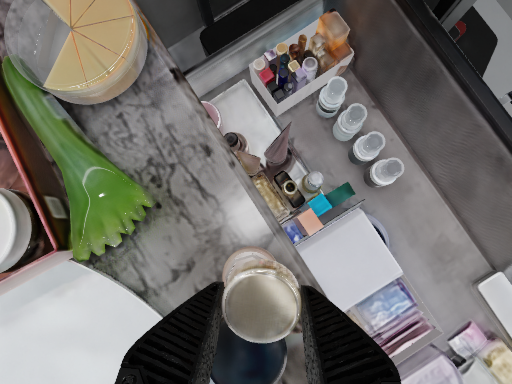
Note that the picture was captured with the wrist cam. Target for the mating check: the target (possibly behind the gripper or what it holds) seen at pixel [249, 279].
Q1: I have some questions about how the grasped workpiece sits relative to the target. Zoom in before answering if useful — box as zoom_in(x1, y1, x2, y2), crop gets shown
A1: zoom_in(200, 230, 330, 360)
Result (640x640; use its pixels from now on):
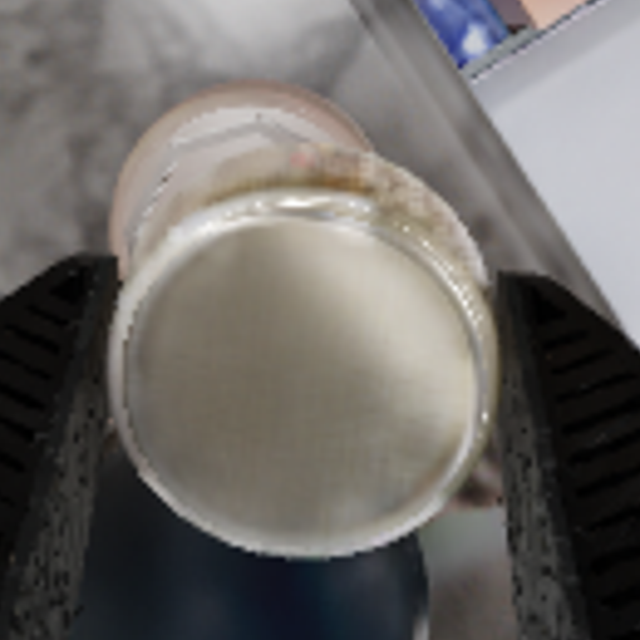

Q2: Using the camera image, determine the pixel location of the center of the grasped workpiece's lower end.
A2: x=306, y=312

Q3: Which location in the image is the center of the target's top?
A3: x=245, y=244

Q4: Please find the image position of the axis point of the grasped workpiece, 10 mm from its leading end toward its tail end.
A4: x=303, y=365

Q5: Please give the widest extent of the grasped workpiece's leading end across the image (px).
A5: 368

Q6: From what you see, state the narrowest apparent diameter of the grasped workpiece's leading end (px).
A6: 342

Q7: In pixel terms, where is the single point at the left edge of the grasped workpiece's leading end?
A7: x=123, y=311

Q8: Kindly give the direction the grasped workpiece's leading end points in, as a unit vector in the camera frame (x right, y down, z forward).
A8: [0.04, -0.17, 0.98]

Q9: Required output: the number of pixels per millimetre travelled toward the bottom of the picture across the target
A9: 8.7

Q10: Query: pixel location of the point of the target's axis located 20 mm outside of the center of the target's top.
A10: x=235, y=272

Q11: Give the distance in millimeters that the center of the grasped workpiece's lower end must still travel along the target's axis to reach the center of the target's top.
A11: Hard to tell from nearly end-on: probably 24 to 46 mm. A side view would settle it.

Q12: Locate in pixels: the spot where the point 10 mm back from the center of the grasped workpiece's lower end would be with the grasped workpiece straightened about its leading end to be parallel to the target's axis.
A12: x=304, y=333

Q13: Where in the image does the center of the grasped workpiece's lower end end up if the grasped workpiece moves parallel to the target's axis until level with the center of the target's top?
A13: x=311, y=249

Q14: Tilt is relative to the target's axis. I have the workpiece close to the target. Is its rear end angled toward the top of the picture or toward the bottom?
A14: Bottom

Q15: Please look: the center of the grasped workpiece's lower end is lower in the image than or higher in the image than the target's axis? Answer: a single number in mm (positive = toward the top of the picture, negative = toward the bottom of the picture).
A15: -0.5

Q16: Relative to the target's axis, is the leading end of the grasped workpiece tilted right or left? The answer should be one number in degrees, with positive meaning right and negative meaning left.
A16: +1
